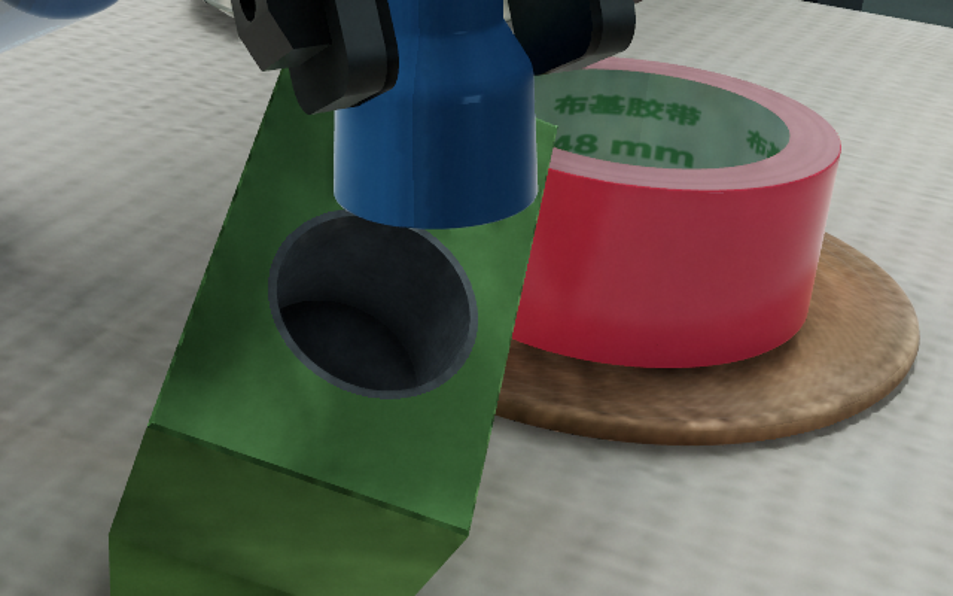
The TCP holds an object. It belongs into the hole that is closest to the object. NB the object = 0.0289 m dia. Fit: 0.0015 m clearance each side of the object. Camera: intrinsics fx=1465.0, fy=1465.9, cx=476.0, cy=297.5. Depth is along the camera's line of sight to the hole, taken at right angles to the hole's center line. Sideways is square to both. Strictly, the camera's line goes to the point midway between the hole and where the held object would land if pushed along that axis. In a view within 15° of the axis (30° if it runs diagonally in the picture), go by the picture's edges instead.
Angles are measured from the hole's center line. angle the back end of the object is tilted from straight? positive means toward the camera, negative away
-27°

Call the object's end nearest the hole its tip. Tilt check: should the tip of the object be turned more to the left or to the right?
left

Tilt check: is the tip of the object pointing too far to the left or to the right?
right
